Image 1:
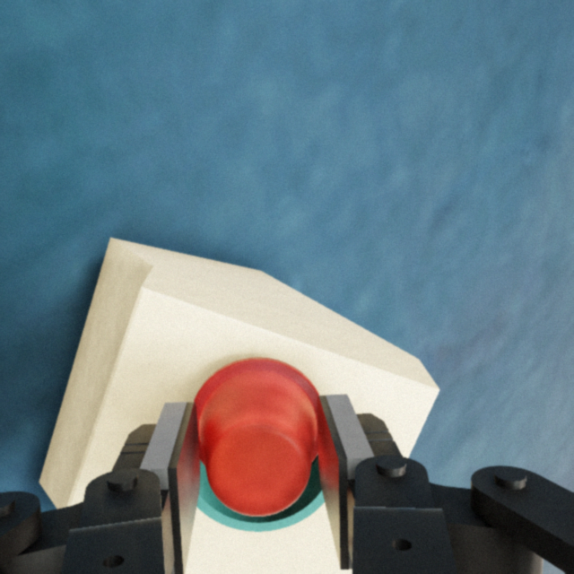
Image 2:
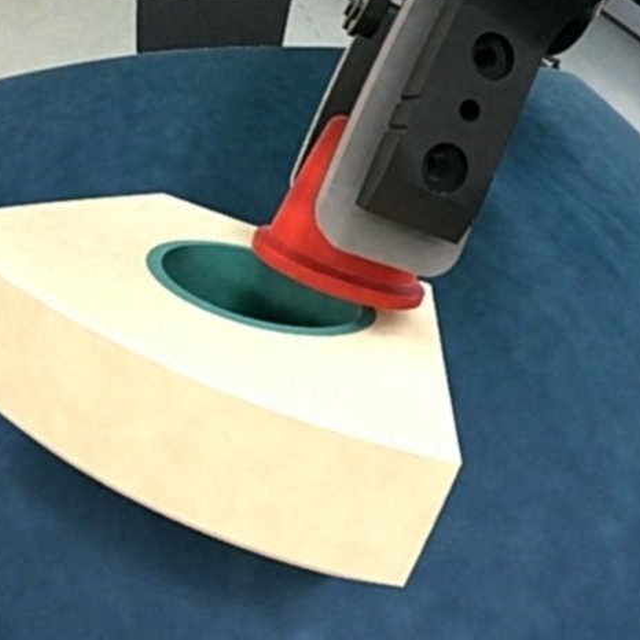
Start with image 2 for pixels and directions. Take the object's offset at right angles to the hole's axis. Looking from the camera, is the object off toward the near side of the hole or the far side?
Far side
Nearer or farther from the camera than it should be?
farther
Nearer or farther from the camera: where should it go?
nearer
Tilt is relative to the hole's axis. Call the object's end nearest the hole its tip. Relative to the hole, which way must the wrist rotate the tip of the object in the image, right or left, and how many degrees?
Right, 3 degrees
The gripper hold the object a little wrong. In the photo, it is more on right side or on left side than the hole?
Right side
